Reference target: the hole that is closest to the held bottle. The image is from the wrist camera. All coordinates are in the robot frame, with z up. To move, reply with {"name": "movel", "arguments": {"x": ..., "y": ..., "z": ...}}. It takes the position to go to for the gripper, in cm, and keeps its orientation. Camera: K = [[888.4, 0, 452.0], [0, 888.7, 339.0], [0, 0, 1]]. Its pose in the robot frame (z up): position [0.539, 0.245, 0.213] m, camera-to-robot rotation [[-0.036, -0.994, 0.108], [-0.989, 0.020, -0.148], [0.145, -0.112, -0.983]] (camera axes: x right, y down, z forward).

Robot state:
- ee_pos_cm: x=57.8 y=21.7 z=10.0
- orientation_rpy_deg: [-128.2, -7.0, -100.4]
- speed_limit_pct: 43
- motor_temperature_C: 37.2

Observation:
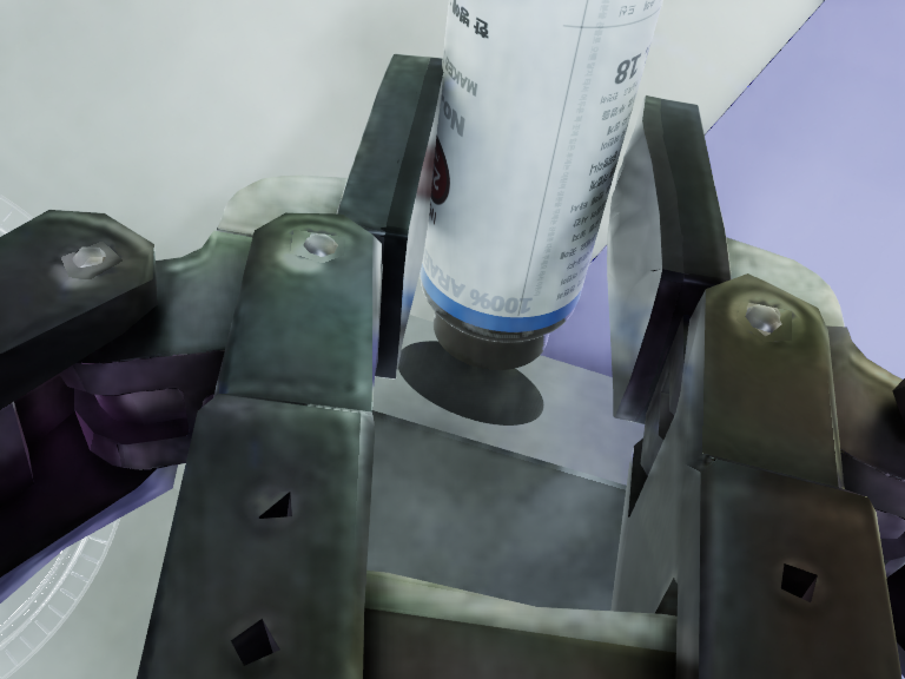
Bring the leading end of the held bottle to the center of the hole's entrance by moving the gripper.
{"name": "movel", "arguments": {"x": 57.0, "y": 22.0, "z": 9.5}}
